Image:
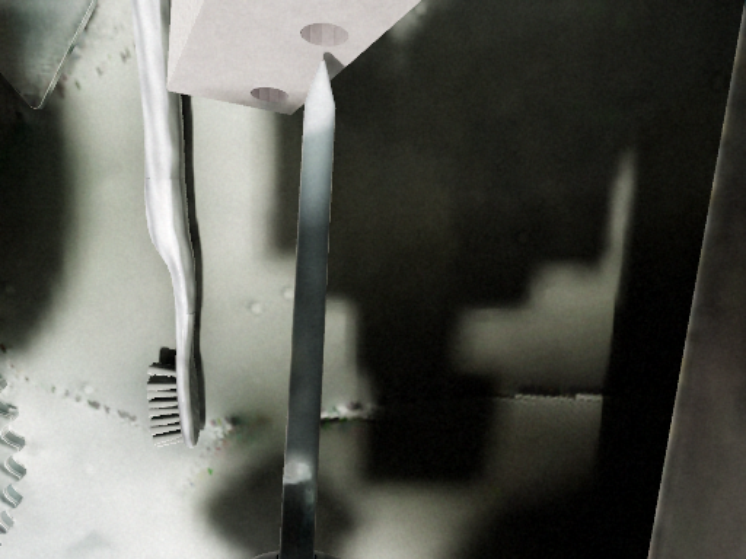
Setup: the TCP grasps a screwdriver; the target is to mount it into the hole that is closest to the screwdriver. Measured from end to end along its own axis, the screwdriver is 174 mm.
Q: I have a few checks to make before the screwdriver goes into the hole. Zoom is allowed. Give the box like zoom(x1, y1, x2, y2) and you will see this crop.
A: zoom(250, 0, 480, 230)
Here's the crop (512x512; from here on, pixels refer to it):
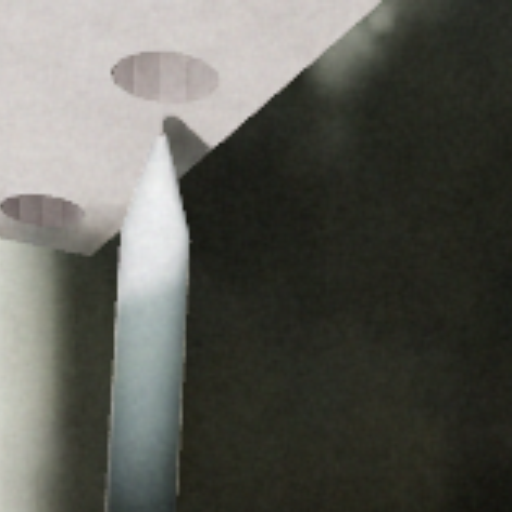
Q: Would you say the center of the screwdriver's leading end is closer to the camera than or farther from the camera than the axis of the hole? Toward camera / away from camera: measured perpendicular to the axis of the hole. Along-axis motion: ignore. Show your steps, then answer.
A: Leading end at (160, 138), hole at (165, 78)
Gap along the axis ≈ 3.1 mm
Pushed straight in, it lands at (161, 99)
Its miss has a component of 21.8 px farther from the camera
Scale that way ≈ 6.22 px/mm
Offset = 21.8 / 6.22 = 3.5 mm
Answer: farther
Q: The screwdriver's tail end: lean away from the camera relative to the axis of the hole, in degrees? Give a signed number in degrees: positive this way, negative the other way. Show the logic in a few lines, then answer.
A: Leading end at (160, 138)
20 mm back along its center line: (149, 386)
If it were straight, that would be at (150, 395)
The difference has a component of 7.3 px closer to the camera
At about 3.18 px/mm, that's 7.3 / 3.18 = 2.3 mm
Its tail end leans asin(2.3 / 20) = 7° that way, so its leading end points farther from the camera
Answer: -7
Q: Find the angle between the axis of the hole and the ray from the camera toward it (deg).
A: 64°
